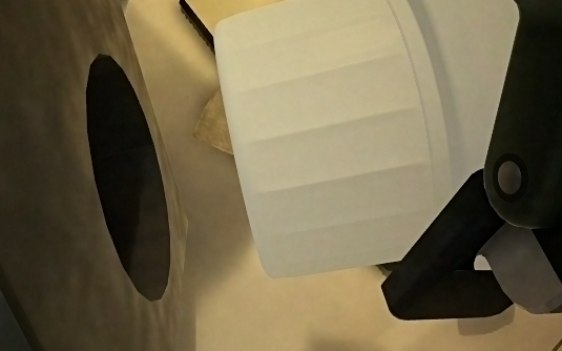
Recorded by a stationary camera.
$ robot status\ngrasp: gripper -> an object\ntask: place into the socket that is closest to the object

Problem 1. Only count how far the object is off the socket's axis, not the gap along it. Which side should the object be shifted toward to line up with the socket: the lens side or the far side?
the far side

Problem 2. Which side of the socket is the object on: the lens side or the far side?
the lens side
